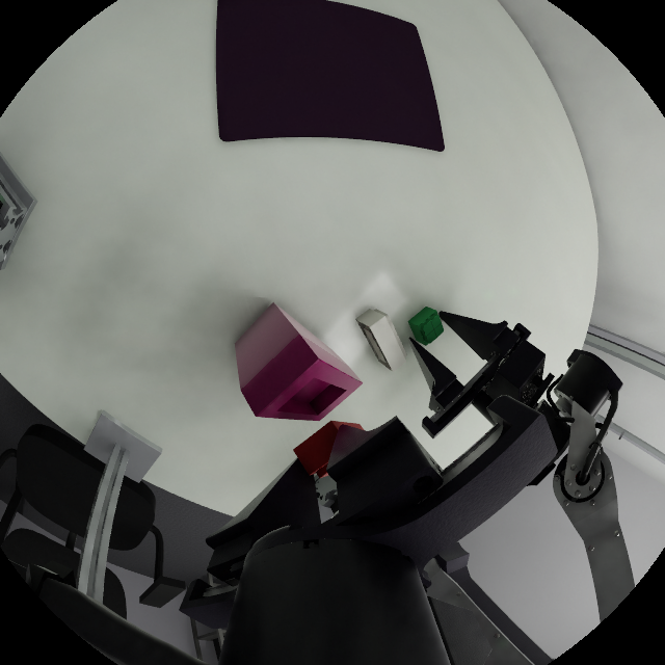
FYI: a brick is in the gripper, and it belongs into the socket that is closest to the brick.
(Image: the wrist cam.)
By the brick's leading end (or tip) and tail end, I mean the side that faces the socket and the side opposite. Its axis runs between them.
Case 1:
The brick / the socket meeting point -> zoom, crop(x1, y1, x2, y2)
crop(230, 350, 380, 500)
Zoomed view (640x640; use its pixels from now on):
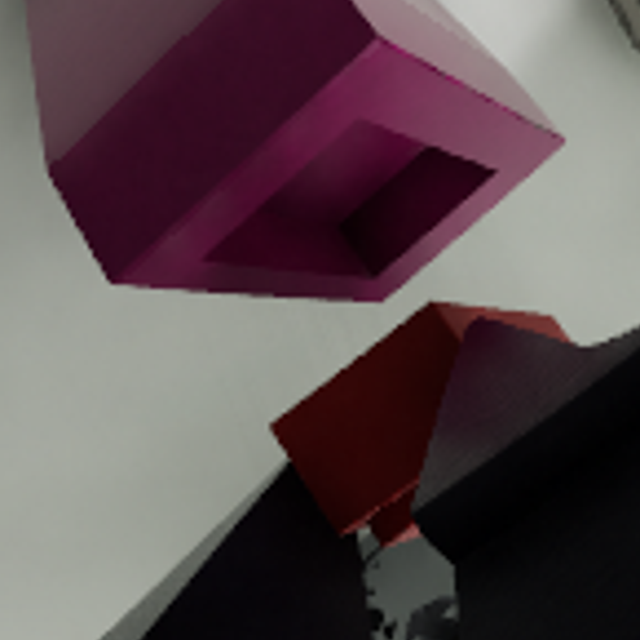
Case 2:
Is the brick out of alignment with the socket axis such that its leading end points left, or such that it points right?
Right
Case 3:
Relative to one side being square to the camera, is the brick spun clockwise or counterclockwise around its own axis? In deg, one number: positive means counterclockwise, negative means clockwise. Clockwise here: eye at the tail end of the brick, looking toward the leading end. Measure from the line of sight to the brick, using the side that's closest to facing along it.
17.7
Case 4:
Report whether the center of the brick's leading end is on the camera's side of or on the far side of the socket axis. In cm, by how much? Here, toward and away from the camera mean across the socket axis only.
Hard to tell from this view: probably between 0.60 cm to the camera's side and 0.40 cm to the far side. I'd look again from closer, or from another side.
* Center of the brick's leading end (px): x=428, y=365
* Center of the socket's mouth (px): x=367, y=211
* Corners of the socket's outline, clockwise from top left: x=198, y=260, x=358, y=117, x=498, y=171, x=374, y=279
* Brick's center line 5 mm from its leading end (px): x=445, y=389
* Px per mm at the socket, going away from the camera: 1.9
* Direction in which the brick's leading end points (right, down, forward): [-0.55, -0.67, 0.49]
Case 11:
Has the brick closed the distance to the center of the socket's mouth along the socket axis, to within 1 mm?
No
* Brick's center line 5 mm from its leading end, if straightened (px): x=445, y=389
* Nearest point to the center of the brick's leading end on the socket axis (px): x=461, y=338
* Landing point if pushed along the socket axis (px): x=335, y=237
